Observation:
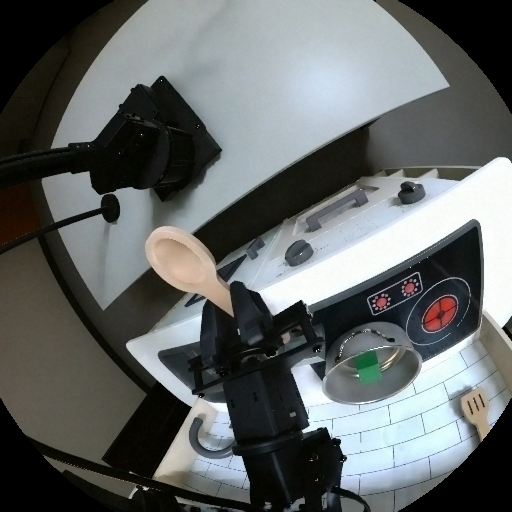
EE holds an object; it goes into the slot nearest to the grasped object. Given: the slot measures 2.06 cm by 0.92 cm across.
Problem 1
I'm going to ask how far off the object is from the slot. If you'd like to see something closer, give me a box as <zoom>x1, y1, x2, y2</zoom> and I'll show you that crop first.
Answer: <zoom>250, 310, 350, 410</zoom>
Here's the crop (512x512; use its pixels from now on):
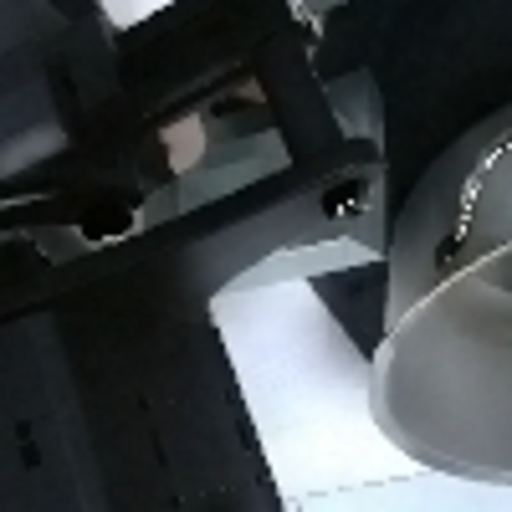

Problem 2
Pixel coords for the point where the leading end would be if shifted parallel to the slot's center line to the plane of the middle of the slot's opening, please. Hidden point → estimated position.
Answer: [208, 175]

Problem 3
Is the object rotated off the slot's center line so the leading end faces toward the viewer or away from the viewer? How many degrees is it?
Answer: toward, 3°

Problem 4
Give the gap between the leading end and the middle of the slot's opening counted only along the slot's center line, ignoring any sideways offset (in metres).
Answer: 0.013 m

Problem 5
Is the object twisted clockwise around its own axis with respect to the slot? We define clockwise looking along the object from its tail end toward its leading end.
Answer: no

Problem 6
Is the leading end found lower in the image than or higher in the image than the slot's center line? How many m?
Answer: higher, 0.001 m

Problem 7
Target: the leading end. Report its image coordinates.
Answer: [176, 156]

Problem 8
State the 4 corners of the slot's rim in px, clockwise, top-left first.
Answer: [177, 177], [267, 154], [271, 197], [179, 219]

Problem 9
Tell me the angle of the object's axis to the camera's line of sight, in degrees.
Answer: 38°

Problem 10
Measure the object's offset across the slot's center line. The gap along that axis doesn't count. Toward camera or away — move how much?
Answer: 5 mm toward the camera.

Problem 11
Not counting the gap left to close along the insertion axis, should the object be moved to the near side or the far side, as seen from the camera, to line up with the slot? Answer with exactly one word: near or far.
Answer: near

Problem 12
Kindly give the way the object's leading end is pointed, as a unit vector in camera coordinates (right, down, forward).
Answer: [0.60, 0.63, 0.49]

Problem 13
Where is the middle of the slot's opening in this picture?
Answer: [223, 187]
